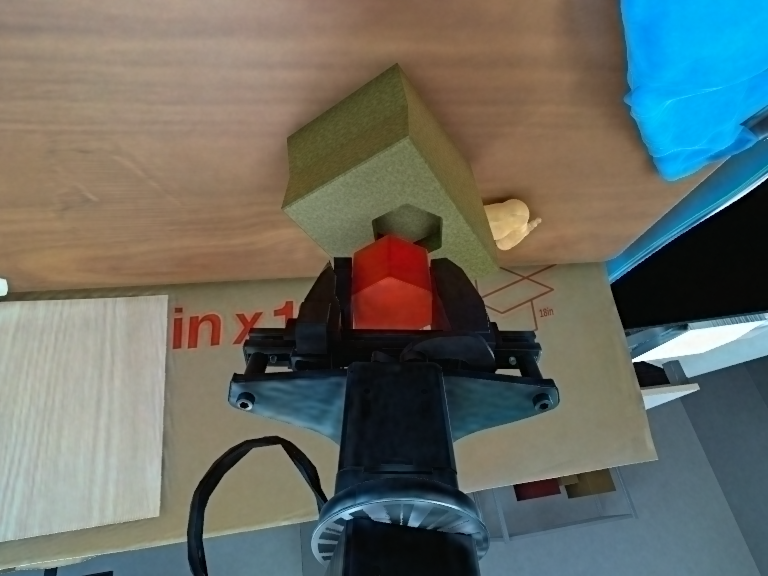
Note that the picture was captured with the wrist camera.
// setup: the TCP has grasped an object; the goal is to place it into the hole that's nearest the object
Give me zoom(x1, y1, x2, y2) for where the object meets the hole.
zoom(260, 160, 440, 340)
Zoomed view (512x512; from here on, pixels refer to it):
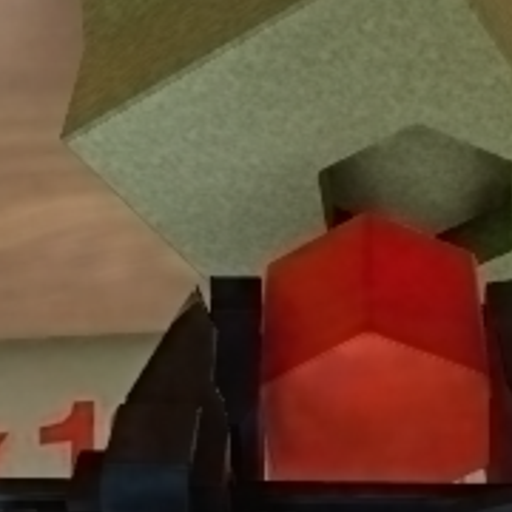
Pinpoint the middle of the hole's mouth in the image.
(419, 211)
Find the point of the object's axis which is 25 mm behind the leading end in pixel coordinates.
(375, 421)
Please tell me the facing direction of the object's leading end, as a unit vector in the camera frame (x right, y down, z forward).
[0.00, -0.68, 0.74]
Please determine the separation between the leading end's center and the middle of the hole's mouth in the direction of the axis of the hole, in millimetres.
20.6 mm
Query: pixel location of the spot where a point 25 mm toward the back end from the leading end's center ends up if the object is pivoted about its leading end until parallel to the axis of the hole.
(371, 434)
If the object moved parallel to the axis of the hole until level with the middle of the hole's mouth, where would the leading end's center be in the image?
(375, 212)
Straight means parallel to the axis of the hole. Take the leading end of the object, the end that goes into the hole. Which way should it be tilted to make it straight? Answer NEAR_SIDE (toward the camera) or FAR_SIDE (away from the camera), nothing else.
NEAR_SIDE
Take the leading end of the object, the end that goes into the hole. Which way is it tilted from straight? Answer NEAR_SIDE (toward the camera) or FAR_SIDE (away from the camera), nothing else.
FAR_SIDE
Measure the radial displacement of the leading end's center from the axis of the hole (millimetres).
7.2 mm
